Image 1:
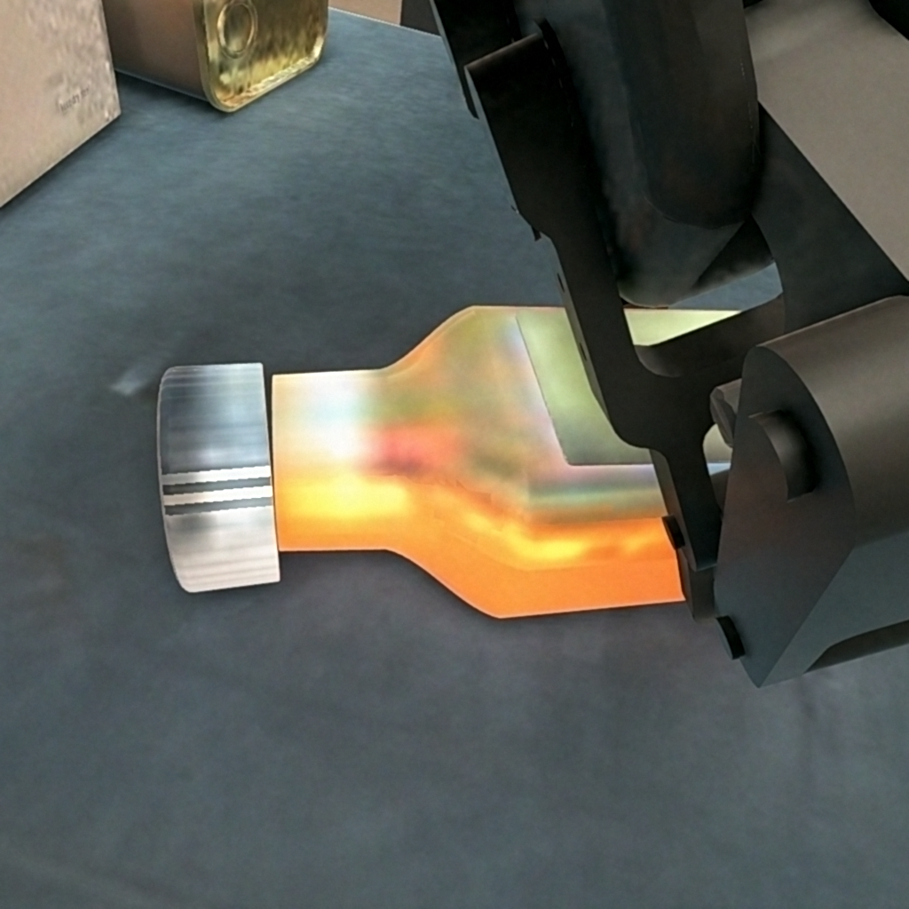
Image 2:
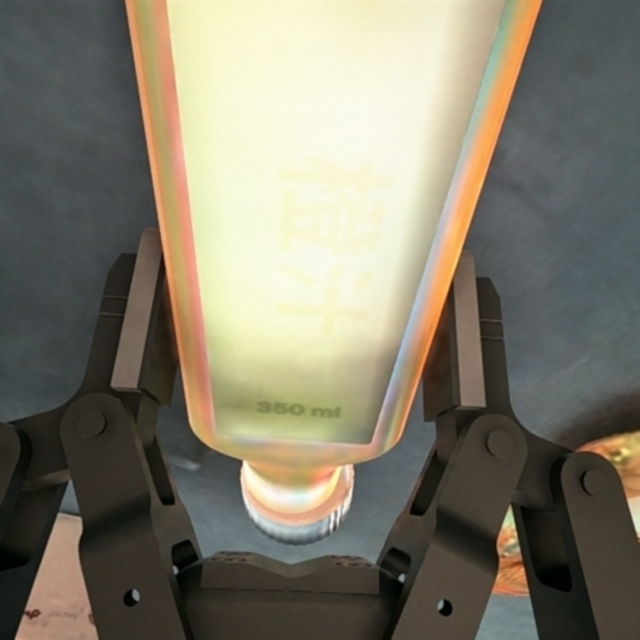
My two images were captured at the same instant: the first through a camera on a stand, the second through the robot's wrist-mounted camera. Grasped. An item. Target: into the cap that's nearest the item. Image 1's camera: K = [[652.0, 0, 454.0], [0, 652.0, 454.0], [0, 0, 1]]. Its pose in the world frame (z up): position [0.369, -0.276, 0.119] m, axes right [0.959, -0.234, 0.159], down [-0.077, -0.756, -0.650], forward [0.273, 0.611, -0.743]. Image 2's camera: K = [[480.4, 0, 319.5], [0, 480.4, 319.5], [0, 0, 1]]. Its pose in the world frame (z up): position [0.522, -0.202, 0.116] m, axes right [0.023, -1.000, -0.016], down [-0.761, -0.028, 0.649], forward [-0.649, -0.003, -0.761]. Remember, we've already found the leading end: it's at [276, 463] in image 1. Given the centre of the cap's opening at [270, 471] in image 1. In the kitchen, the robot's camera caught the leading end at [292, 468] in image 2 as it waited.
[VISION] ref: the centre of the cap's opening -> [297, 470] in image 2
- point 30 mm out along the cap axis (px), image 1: [426, 458]

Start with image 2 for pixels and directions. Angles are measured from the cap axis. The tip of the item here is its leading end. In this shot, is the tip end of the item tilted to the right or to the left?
It's tilted to the left.

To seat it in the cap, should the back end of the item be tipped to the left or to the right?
left
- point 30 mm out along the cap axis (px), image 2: [296, 418]

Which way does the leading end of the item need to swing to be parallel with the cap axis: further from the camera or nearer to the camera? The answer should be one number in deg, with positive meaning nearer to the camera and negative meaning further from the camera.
0
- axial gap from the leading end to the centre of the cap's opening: 1.2 mm
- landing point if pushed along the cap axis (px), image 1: [270, 463]

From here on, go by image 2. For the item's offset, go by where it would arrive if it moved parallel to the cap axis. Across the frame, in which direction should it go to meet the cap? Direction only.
right

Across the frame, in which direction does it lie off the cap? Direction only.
left

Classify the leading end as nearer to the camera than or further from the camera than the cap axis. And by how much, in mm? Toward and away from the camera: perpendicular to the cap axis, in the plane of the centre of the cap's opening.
0.1 mm nearer
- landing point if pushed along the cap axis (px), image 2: [292, 470]
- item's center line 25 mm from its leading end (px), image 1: [407, 458]
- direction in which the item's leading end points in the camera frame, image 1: [-0.97, 0.03, -0.23]
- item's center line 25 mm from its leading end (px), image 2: [295, 426]
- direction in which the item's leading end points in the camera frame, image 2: [-0.08, 0.75, 0.65]
